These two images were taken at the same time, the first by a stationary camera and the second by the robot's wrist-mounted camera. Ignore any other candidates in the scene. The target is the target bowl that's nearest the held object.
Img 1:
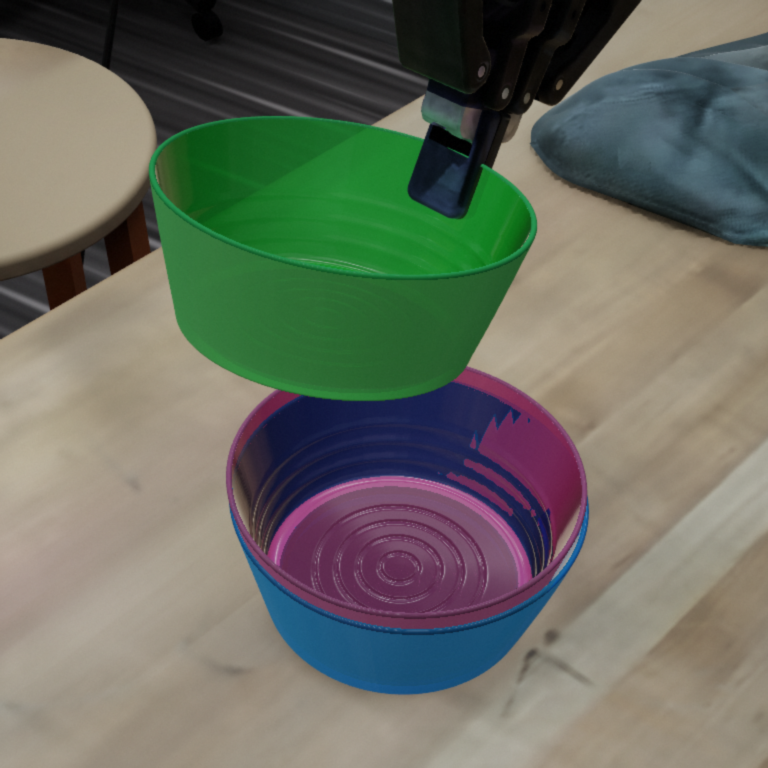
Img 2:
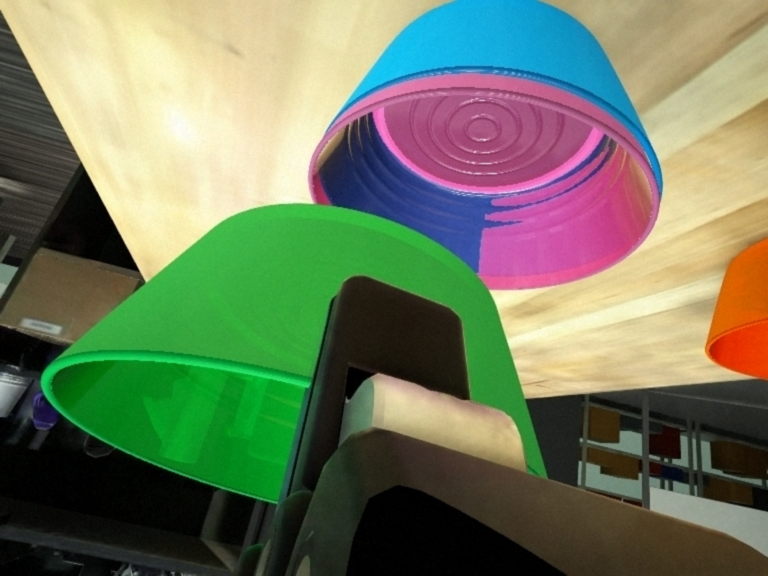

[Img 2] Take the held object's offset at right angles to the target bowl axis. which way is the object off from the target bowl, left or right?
left
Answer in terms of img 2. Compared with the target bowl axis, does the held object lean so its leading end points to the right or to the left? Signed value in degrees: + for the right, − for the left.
-1
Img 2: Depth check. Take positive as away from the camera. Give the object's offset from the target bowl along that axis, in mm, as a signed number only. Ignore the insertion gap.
-6
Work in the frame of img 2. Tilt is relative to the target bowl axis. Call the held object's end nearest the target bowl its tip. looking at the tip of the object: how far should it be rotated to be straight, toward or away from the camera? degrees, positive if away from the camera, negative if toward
-15°
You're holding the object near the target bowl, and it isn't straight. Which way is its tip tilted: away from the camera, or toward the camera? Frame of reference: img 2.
away
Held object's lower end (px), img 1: [323, 331]
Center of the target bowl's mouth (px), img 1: [406, 475]
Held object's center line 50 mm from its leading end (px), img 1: [347, 187]
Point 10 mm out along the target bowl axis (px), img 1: [408, 453]
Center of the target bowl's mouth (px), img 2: [466, 223]
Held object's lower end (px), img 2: [346, 312]
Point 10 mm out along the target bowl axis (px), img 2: [462, 246]
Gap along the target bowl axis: 45 mm
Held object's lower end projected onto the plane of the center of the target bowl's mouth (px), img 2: [376, 196]
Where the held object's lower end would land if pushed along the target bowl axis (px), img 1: [319, 432]
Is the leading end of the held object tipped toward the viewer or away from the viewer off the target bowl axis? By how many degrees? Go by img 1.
Toward, 13°
